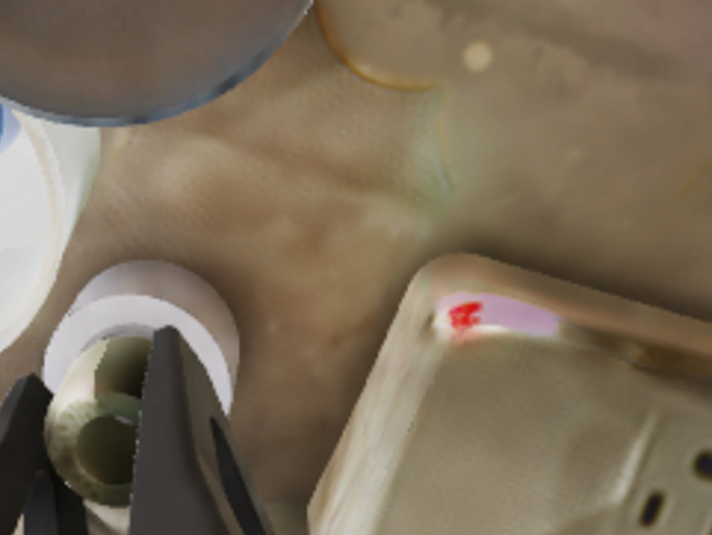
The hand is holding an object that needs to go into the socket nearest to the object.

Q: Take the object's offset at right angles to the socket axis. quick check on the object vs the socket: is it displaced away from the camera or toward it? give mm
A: toward the camera, 15.7 mm
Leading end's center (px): (133, 393)
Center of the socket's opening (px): (135, 385)
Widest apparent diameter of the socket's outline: 118 px
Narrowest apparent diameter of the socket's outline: 106 px
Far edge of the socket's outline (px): (116, 434)
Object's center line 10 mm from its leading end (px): (121, 425)
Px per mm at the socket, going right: 4.7
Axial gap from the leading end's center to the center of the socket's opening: 29.0 mm
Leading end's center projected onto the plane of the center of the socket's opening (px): (160, 322)
